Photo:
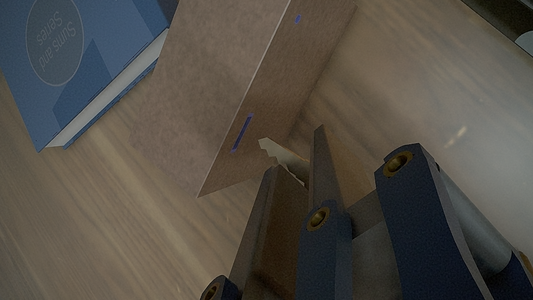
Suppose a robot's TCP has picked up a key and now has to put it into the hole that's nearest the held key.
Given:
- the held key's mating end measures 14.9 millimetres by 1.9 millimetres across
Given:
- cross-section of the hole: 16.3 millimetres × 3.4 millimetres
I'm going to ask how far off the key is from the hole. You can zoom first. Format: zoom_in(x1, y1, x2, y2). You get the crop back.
zoom_in(190, 80, 330, 220)
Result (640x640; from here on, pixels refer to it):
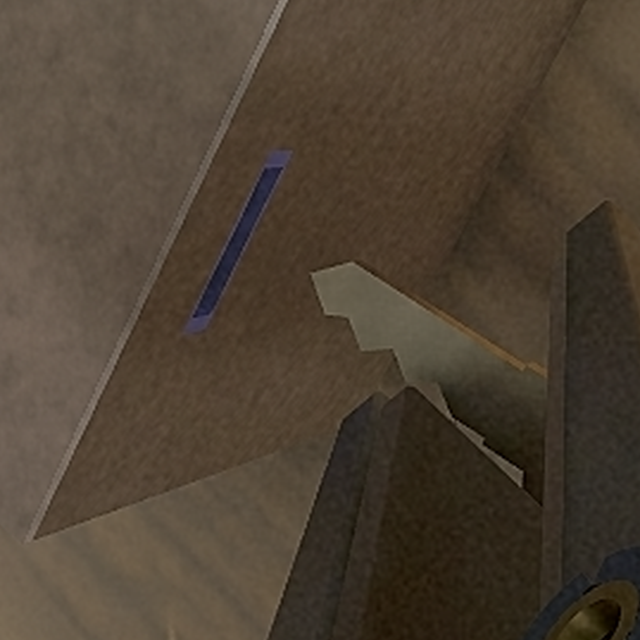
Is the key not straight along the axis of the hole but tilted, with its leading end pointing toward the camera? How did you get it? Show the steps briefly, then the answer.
If it were straight, the key would be seen about 69° from end-on
It's seen about 72° from end-on
Its back end leans 72 - 69 = 3° away from the camera, so its leading end points toward the camera
=> Yes
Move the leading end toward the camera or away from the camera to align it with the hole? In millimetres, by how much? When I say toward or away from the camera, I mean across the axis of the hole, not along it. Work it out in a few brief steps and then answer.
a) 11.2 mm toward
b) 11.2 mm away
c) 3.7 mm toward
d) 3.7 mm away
Leading end at (315, 270), hole at (237, 243)
Gap along the axis ≈ 9.5 mm
Pushed straight in, it lands at (236, 215)
Its miss has a component of 16.8 px toward the camera
Scale that way ≈ 4.5 px/mm
Offset = 16.8 / 4.5 = 3.7 mm
=> d
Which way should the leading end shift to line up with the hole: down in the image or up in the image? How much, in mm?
Down, 2.1 mm
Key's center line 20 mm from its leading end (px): (498, 394)
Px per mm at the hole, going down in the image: 10.7
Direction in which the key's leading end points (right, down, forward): [-0.80, -0.54, 0.27]
